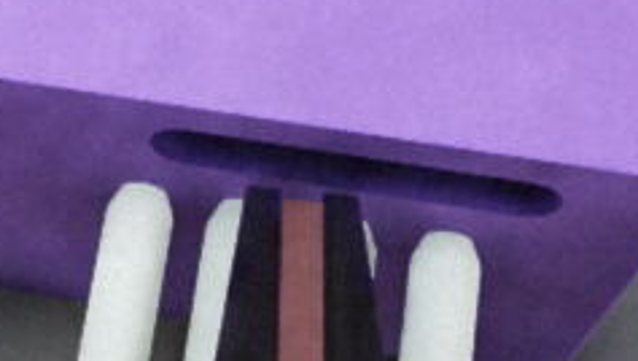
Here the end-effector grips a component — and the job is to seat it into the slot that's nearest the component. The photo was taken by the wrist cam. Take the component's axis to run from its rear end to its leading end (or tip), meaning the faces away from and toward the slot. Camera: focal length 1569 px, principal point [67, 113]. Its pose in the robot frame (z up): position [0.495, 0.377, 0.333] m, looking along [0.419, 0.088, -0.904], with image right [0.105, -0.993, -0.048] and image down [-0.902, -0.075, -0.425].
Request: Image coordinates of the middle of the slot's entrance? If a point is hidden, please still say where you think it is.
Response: [352, 173]
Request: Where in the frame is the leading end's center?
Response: [294, 215]
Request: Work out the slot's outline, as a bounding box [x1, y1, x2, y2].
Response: [148, 130, 563, 216]
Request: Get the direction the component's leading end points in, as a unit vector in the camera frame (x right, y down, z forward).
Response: [0.19, -0.91, 0.36]
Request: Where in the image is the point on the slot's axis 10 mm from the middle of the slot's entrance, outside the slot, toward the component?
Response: [341, 251]
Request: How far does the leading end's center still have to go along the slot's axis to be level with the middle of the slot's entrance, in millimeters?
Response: 0.6 mm
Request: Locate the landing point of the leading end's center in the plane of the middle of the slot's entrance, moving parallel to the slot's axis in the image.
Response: [294, 210]
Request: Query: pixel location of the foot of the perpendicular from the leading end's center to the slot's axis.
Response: [351, 178]
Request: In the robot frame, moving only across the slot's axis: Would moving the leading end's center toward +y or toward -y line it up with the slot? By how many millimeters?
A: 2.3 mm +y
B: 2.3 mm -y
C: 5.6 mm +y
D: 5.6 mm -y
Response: D
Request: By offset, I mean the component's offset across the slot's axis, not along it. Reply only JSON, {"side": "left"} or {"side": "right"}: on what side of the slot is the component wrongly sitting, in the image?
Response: {"side": "left"}
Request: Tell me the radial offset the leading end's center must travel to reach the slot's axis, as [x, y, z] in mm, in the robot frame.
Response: [-0.5, -5.6, 14.7]
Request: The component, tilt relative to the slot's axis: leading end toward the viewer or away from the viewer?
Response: toward
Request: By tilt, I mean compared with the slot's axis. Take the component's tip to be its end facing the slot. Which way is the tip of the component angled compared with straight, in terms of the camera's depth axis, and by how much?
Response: Toward the camera, 3°
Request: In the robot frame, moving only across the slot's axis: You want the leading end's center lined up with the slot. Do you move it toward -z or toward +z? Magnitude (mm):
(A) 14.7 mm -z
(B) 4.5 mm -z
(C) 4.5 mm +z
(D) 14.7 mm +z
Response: D
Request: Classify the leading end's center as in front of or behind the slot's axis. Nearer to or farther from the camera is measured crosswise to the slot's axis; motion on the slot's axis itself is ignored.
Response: behind
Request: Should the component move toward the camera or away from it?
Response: toward
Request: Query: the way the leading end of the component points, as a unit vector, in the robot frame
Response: [0.99, -0.09, 0.06]
